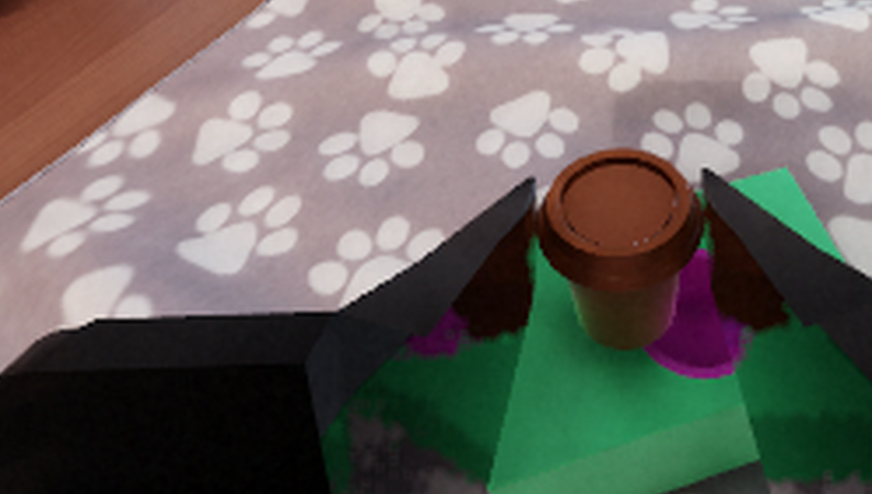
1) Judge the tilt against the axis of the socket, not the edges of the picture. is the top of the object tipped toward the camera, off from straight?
no

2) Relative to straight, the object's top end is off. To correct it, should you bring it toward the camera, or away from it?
toward

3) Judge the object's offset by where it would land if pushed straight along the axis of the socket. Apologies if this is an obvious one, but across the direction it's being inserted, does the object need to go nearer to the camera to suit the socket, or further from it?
further

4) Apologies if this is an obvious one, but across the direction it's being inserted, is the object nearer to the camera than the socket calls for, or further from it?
nearer

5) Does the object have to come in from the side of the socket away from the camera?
No

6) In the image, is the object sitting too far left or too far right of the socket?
Left

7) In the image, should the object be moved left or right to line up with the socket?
Right
